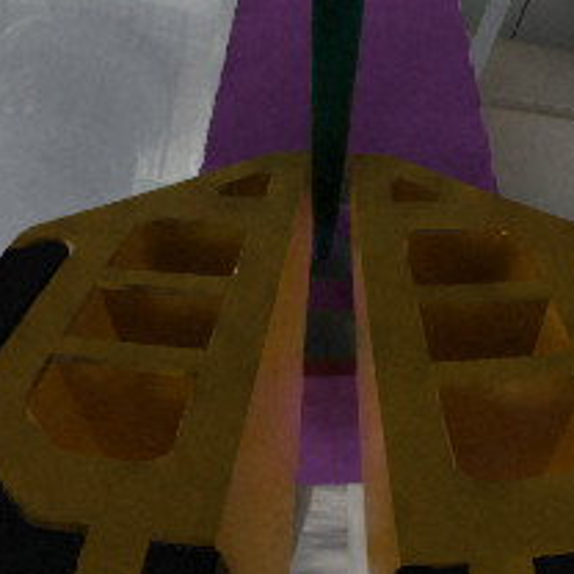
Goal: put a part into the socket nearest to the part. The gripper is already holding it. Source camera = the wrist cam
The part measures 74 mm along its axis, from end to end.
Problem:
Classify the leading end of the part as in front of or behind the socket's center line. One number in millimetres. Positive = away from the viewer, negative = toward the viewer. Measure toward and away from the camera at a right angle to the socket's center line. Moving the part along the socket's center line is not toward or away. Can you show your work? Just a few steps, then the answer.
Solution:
Leading end at (322,257), socket at (325,257)
Gap along the axis ≈ 2.2 mm
Pushed straight in, it lands at (323,267)
Its miss has a component of 9.4 px toward the viewer
Scale that way ≈ 5.18 px/mm
Offset = 9.4 / 5.18 = 1.8 mm
=> -1.8

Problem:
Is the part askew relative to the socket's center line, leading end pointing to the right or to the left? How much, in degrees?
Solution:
5 degrees left

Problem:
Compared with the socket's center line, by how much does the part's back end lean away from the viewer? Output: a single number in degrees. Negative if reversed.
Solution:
-14
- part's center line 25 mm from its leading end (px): (328,165)
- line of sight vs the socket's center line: 40 degrees
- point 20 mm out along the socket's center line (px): (312,160)
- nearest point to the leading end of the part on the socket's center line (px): (324,248)
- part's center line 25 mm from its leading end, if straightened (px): (304,129)
